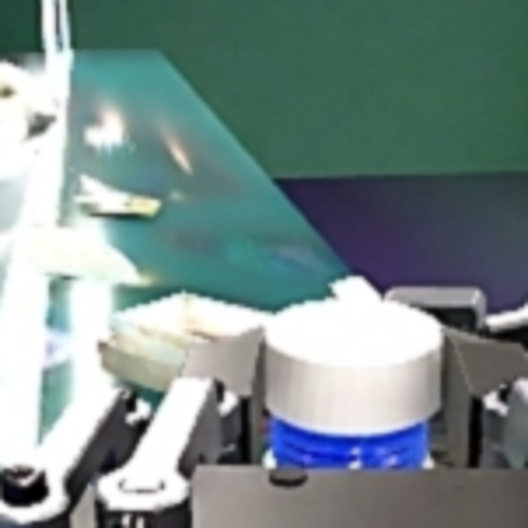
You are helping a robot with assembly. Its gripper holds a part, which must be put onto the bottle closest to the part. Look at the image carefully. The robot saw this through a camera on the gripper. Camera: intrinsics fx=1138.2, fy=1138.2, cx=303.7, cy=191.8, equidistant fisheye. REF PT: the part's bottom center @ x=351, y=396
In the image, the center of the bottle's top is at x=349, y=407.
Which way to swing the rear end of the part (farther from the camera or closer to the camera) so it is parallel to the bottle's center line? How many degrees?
Farther, 2 deg
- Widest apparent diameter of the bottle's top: 149 px
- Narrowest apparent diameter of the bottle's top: 57 px
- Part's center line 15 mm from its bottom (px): x=353, y=327
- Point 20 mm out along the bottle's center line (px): x=351, y=313
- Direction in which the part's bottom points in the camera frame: [-0.01, 0.97, 0.23]
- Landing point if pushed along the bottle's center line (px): x=351, y=404
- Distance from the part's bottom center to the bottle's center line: 2 mm
